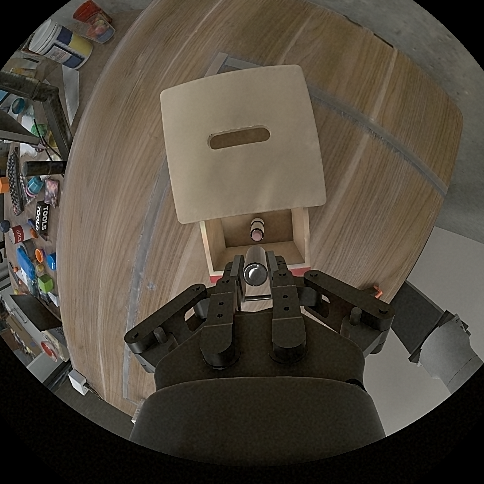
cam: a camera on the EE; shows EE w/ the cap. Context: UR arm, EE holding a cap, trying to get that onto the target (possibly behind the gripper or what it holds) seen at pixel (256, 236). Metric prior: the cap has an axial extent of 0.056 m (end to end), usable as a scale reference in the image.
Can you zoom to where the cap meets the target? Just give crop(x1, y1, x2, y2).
crop(200, 180, 300, 280)
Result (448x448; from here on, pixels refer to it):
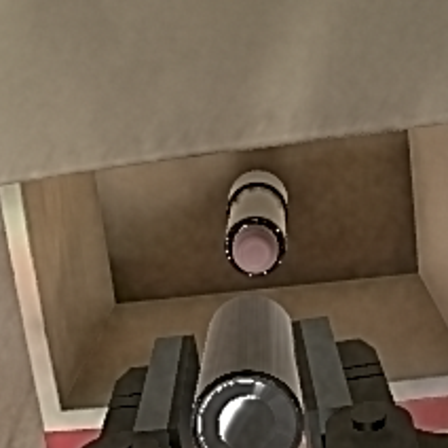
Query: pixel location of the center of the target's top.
(254, 253)
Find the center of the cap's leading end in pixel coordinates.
(250, 336)
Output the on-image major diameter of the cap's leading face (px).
86 px
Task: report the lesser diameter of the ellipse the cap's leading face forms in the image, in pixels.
83 px
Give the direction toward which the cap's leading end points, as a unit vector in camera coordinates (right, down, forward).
[0.07, -0.19, 0.98]
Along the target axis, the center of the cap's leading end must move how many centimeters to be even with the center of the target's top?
Hard to tell from nearly end-on: probably 2.3 to 4.7 cm. A look from the side would settle it.
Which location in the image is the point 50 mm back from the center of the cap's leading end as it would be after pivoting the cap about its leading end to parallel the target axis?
(242, 438)
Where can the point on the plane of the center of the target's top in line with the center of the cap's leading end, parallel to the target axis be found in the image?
(254, 290)
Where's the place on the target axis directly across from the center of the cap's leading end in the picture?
(251, 294)
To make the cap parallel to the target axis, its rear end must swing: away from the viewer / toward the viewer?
away
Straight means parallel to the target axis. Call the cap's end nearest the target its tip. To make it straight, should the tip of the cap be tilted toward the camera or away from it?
The tip should be tilted 5° toward the camera.
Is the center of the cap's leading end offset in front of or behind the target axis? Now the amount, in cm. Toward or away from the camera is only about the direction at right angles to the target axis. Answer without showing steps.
behind, 0.9 cm
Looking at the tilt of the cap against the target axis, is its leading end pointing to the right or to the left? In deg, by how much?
left, 1 deg
